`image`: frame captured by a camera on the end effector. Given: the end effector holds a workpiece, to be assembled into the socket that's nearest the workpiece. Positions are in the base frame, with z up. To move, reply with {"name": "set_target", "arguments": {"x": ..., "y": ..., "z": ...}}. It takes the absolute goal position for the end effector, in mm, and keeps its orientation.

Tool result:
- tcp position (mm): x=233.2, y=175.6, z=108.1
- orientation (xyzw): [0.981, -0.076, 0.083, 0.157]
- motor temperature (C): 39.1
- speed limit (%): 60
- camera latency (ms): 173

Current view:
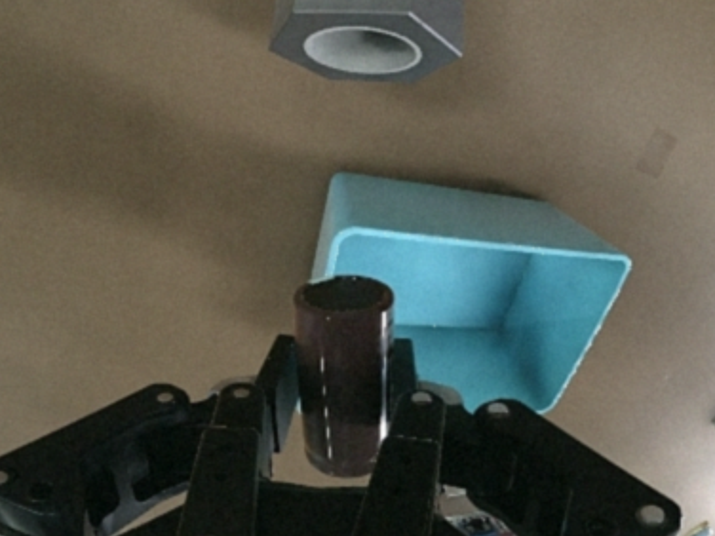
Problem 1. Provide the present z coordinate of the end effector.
108.1
